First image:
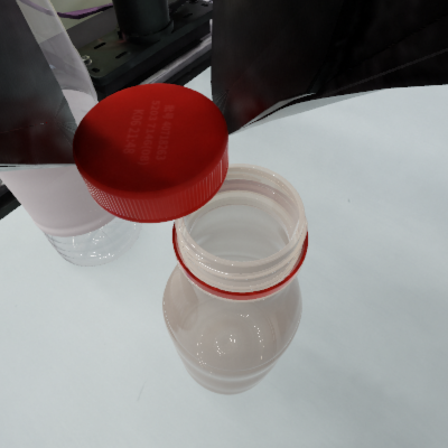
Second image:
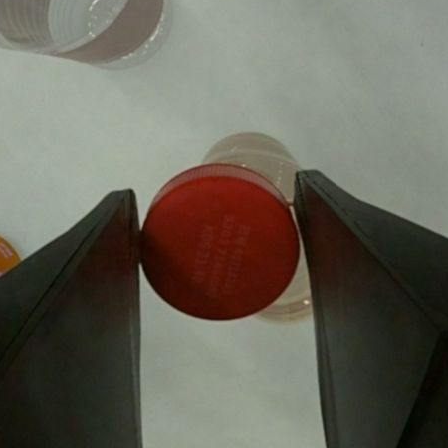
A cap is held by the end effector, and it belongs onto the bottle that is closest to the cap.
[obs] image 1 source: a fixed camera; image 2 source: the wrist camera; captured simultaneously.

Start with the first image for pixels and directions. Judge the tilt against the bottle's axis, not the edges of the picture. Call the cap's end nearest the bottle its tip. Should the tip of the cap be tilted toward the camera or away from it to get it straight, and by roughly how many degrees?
Toward the camera, 3.3°
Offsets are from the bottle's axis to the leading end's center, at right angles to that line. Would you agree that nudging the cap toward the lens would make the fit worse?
No
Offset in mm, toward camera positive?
-14.7 mm
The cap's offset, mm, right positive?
-21.6 mm
